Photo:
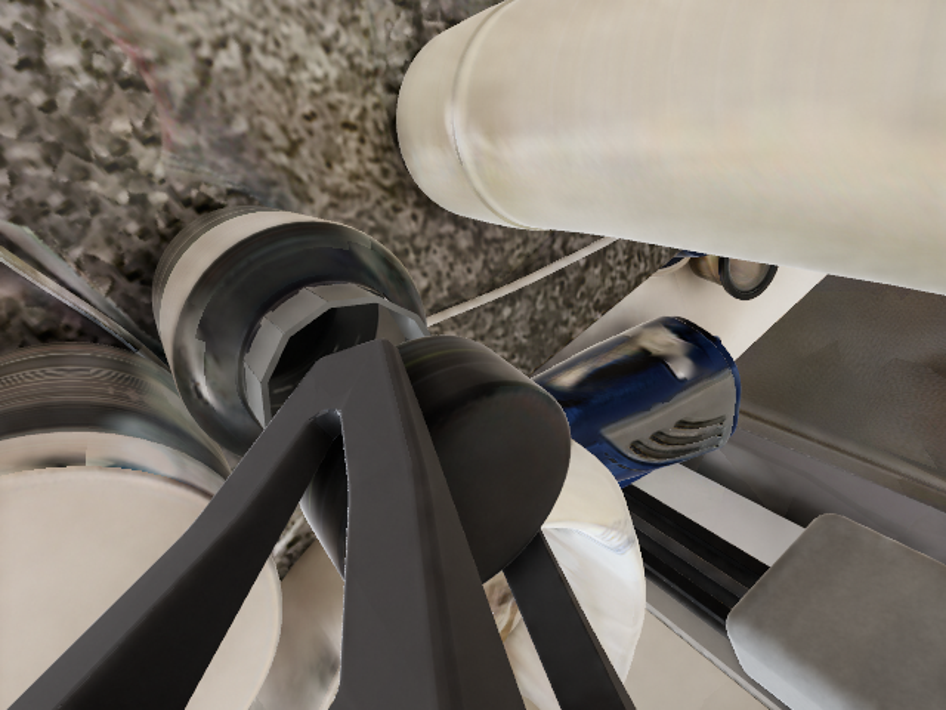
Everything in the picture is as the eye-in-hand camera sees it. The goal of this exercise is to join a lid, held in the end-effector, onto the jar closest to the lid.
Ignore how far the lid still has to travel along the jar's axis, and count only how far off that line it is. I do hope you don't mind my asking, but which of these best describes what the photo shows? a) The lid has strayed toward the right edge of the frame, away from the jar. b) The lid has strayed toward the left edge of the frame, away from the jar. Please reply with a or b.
a
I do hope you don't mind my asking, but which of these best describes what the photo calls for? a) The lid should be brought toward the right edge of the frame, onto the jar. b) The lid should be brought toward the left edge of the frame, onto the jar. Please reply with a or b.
b
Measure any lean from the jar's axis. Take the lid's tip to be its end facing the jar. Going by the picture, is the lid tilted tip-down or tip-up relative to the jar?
tip-up
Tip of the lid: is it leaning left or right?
Left.
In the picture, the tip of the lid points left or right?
left
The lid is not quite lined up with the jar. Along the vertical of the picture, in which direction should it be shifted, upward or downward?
Upward
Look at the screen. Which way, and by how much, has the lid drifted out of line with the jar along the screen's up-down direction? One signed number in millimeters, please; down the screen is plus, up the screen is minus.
+5.0 mm
